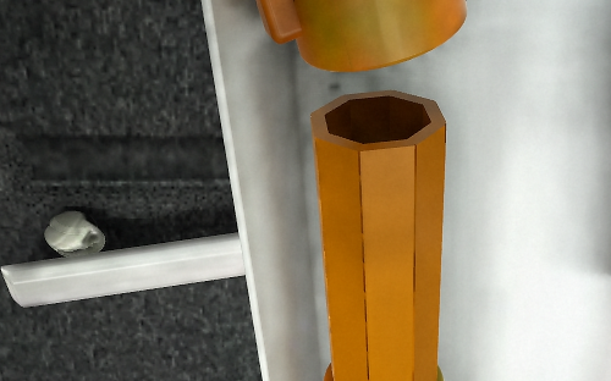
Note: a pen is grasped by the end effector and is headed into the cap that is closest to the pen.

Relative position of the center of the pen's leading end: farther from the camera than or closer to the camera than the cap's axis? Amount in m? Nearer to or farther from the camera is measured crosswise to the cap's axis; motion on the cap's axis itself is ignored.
closer, 0.0030 m
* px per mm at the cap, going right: 10.6
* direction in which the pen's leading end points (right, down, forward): [-0.06, -0.78, -0.62]
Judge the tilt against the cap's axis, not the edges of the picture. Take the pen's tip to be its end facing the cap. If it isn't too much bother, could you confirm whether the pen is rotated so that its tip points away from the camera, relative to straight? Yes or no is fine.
Yes
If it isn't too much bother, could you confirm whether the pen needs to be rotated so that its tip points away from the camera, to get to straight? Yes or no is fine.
No
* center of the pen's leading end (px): (376, 118)
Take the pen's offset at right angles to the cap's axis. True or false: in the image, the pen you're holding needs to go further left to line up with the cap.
False
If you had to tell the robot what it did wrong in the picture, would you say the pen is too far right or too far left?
I'd say it's too far left.
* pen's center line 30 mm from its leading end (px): (382, 342)
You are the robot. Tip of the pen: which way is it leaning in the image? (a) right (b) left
a
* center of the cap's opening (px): (382, 32)
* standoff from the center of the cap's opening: 0.0072 m
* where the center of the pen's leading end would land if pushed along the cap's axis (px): (361, 50)
